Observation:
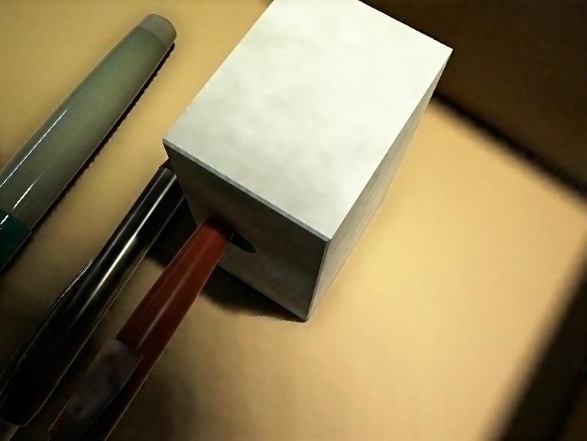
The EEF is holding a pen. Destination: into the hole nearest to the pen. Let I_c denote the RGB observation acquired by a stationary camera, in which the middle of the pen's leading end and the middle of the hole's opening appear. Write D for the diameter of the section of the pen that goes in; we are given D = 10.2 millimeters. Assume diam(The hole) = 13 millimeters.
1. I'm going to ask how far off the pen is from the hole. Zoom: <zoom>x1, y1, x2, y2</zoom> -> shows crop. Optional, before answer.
<zoom>100, 150, 290, 340</zoom>
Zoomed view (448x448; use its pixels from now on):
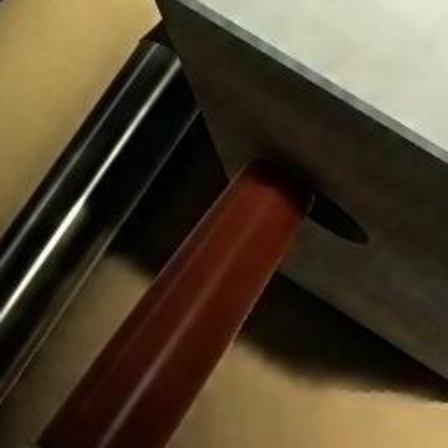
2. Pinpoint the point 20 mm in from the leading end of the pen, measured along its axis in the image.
(170, 344)
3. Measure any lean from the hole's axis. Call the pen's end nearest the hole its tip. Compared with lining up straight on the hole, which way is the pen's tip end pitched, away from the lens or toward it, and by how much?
Away from the lens, 4°
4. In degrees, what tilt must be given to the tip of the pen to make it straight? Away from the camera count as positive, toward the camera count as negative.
-4°
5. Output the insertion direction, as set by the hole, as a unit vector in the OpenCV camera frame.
[0.54, -0.79, 0.30]
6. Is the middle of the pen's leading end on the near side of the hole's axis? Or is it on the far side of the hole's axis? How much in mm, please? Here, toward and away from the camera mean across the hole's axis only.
6.1 mm to the near side
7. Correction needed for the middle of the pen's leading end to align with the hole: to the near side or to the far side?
far side
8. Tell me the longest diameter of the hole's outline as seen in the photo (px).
123
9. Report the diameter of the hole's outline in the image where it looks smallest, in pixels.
27
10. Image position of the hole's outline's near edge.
(326, 197)
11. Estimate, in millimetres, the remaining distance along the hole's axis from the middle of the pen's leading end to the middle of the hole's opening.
0.8 mm
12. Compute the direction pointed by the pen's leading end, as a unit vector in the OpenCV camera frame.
[0.49, -0.79, 0.37]
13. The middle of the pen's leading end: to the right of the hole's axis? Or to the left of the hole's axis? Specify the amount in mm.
4.6 mm left
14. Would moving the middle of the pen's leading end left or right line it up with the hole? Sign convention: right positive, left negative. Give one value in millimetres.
4.6
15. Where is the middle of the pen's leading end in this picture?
(284, 177)
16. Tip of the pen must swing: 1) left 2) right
2
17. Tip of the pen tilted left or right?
Left
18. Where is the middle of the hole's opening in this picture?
(317, 208)
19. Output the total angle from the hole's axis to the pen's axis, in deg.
5
